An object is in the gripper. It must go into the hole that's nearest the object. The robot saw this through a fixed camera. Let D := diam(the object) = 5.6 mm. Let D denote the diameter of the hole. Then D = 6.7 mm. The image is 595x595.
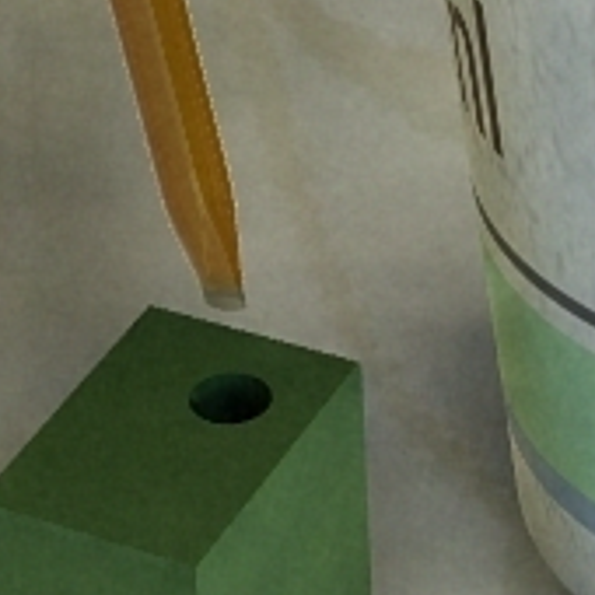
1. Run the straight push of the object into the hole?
No. Swing the object's top 9 degrees to the right and 2 degrees toward the viewer, pivoting on its leading end. Move the object 0.7 mm away from the viewer. Then push it straight in.
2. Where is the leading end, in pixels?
(225, 303)
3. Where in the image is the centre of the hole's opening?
(230, 398)
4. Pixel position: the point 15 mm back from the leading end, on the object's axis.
(184, 144)
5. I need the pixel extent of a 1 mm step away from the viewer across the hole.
7.7
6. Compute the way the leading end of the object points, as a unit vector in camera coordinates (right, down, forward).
[0.23, 0.82, 0.53]
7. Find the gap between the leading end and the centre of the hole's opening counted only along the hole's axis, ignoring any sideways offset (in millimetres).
9.9
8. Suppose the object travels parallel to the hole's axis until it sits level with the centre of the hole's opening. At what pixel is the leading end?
(232, 403)
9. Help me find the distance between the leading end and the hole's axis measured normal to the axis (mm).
0.7
